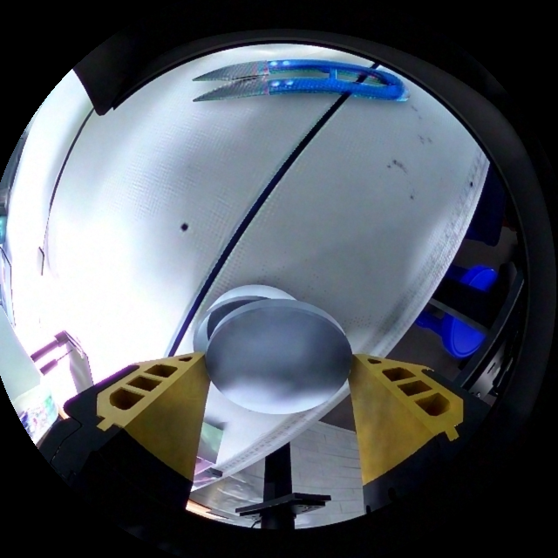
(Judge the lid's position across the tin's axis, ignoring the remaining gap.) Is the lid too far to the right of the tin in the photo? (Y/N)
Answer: Y

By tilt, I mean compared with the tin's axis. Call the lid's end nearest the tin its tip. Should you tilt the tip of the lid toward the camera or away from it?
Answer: away

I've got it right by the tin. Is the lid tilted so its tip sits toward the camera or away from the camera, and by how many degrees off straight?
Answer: Tip toward the camera, 5°

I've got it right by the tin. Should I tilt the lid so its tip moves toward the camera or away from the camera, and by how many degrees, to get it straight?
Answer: Tip away from the camera, 5°
